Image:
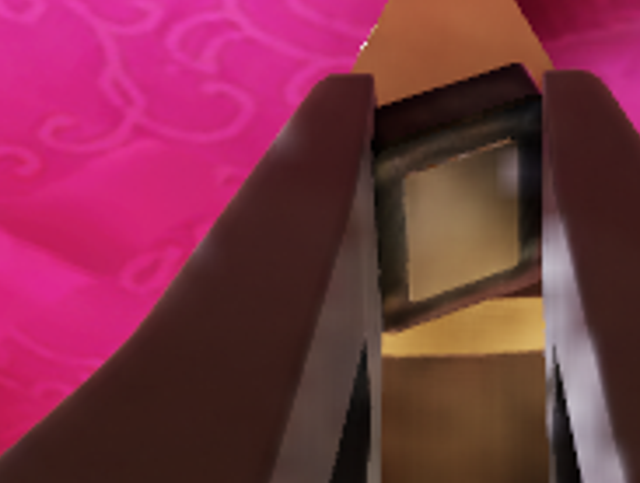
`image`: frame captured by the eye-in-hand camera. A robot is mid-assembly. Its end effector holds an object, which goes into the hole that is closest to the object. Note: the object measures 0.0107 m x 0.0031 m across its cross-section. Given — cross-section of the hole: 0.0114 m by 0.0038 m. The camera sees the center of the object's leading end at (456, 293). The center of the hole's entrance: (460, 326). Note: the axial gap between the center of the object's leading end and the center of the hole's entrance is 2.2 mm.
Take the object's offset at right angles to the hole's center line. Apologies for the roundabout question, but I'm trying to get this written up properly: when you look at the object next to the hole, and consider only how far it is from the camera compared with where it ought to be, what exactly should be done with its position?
Move it closer to the camera
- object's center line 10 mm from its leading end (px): (452, 176)
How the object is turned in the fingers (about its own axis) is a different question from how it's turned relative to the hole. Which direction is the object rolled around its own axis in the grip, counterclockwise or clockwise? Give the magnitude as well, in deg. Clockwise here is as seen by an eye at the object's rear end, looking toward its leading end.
23 degrees counterclockwise
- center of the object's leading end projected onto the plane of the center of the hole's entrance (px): (456, 317)
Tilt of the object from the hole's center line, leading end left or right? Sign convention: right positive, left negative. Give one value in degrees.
0
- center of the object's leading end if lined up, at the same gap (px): (459, 303)
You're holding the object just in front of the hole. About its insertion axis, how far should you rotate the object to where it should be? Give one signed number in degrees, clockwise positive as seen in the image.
+21°
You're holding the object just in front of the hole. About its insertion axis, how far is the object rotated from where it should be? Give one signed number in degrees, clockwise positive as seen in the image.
-21°
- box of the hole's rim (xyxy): [365, 297, 555, 355]
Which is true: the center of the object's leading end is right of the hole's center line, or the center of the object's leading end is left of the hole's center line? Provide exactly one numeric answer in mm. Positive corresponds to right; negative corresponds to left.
-0.2
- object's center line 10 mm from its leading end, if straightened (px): (453, 179)
